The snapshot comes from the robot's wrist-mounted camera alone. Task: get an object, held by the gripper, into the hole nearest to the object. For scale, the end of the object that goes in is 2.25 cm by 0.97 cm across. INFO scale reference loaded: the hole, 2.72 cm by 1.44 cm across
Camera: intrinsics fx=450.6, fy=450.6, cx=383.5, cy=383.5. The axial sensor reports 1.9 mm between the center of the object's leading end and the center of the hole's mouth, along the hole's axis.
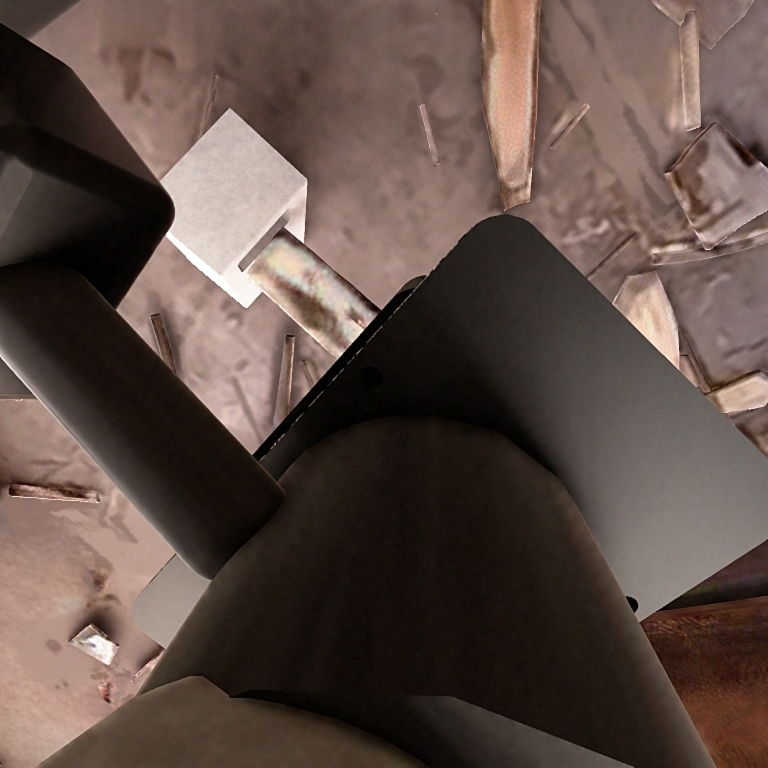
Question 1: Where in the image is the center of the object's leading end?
(264, 250)
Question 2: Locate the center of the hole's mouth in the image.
(265, 241)
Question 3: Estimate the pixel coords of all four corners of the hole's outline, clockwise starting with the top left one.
(290, 205), (290, 219), (242, 273), (237, 264)
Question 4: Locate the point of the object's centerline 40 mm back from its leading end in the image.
(350, 325)
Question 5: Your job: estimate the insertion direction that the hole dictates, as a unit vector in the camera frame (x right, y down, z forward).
[-0.75, -0.64, -0.16]
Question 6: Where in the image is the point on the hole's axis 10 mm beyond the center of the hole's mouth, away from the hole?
(287, 260)
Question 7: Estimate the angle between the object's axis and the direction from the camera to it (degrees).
74°
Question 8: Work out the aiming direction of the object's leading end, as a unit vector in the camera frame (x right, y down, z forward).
[-0.76, -0.65, -0.09]
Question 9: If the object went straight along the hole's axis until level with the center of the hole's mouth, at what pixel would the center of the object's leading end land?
(259, 247)
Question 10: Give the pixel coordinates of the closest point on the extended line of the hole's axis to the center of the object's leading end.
(269, 244)
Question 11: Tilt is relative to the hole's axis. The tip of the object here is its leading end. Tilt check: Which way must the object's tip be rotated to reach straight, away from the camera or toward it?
The tip must be rotated 4° toward the camera.
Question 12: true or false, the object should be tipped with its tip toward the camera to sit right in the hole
true
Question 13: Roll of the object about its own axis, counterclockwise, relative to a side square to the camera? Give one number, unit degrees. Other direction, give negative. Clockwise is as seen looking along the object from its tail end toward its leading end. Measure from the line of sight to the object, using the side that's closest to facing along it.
-5
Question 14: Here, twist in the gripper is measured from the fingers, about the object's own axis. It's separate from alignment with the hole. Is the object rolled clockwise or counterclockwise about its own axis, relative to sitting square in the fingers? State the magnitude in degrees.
clockwise, 19°
